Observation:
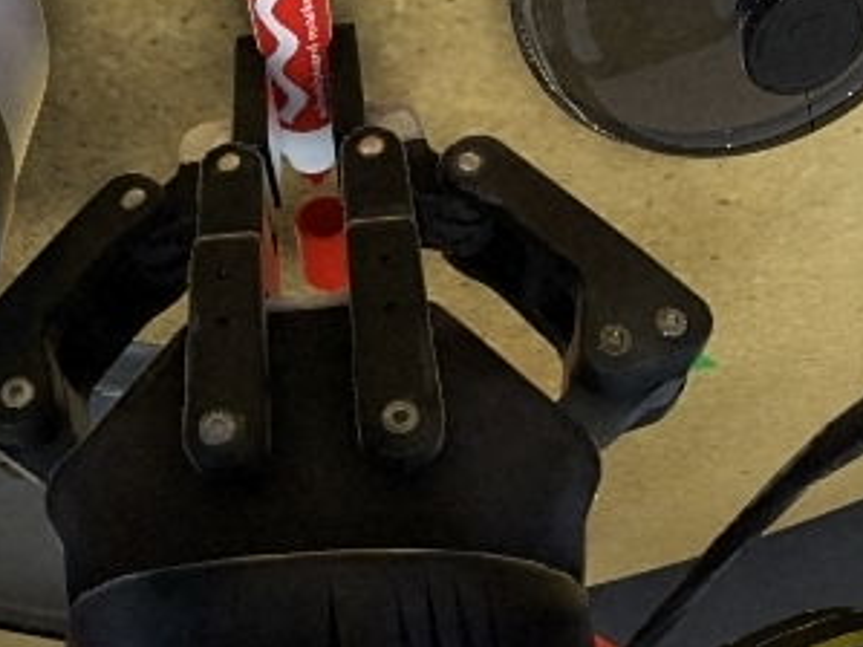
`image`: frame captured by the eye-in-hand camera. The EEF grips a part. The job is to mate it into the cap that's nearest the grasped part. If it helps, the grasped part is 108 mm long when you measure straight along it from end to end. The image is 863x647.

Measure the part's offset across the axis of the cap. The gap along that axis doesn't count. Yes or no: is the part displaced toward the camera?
No
